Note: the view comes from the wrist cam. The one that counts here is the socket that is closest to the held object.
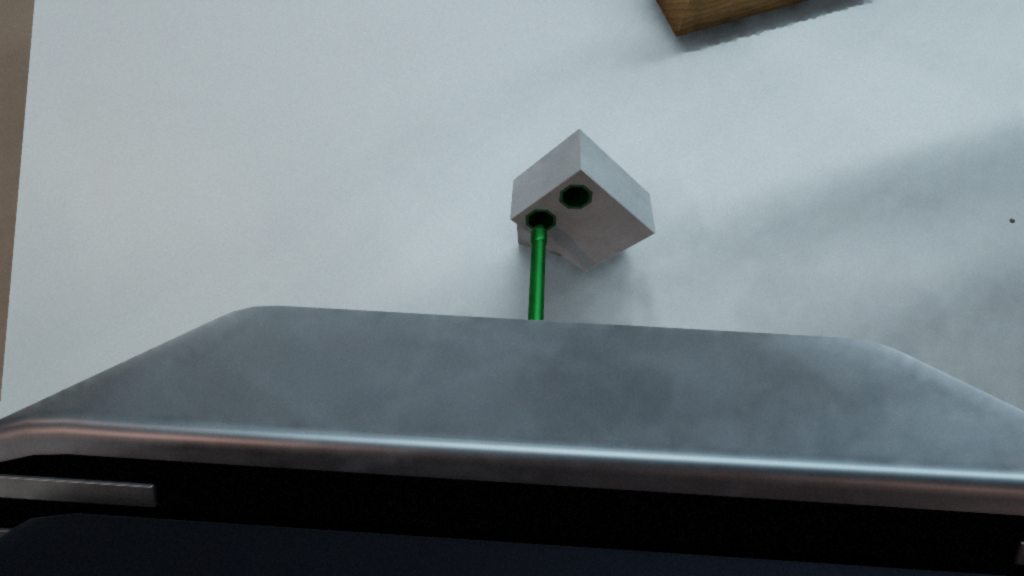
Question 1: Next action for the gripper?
Swing the held object's back end 5° nearer to the camera, pivoting on its leading end. Shift the held object 1.7 mm further from the camera. Then push it straight in.
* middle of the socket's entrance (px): (540, 220)
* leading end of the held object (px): (539, 226)
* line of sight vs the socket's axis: 46°
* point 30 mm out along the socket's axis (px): (538, 282)
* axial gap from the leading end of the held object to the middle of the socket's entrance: 4.5 mm
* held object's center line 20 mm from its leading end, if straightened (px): (538, 267)
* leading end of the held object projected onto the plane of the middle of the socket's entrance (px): (539, 217)
